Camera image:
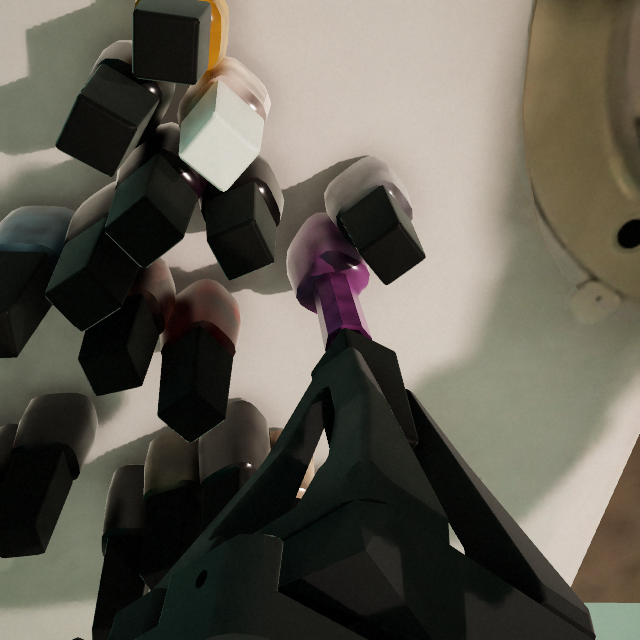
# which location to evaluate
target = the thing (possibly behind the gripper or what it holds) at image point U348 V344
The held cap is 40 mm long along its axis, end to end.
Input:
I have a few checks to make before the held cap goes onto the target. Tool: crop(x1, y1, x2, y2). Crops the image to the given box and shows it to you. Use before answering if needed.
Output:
crop(290, 300, 430, 440)
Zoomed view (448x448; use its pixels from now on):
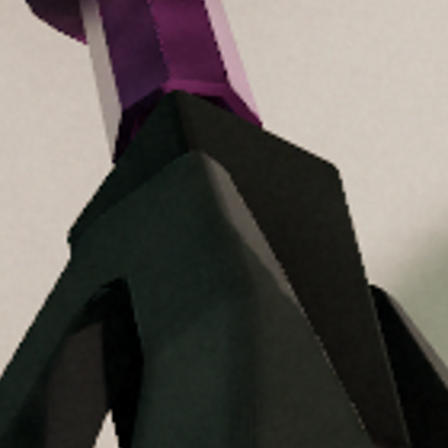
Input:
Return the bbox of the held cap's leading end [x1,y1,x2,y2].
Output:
[60, 84, 345, 317]
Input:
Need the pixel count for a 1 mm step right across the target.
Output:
10.2
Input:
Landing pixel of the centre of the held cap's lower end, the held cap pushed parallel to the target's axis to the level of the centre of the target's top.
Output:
(189, 155)
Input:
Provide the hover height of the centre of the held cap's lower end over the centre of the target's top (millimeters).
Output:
8.7
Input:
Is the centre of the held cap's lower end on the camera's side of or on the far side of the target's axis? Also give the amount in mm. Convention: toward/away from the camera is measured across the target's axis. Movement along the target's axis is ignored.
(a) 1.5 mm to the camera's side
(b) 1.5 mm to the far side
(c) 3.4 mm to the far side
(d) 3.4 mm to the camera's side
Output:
b
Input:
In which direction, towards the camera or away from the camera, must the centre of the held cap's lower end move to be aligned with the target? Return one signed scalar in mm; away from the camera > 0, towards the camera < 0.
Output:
-1.5
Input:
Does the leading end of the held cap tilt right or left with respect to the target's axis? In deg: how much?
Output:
0°
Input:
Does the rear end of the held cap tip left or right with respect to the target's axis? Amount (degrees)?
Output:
0°
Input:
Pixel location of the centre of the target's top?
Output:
(186, 142)
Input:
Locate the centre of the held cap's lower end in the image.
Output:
(202, 204)
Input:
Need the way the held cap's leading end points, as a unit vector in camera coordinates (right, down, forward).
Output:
[-0.10, -0.50, 0.86]
